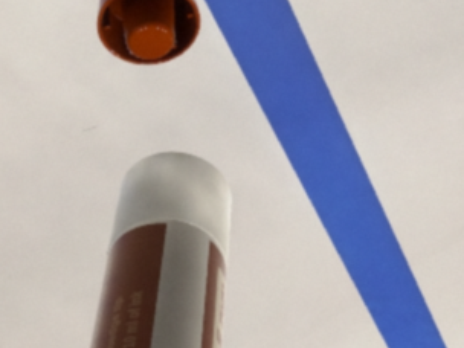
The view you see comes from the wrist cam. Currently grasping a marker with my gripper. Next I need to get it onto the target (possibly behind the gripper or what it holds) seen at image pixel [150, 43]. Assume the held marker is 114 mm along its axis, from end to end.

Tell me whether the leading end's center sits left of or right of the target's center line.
Right
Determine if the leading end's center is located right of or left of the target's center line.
Right
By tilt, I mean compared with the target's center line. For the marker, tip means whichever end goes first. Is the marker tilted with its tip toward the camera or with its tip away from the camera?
It's tilted 9.5° with its tip away from the camera.
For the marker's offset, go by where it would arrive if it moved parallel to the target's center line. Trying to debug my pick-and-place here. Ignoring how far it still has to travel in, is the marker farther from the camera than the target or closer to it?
Farther
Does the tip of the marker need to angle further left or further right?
Further left
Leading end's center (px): (175, 196)
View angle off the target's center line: 39.0 degrees
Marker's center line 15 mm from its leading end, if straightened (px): (182, 270)
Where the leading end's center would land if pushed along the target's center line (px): (161, 52)
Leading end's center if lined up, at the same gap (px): (163, 186)
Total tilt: 12.4 degrees
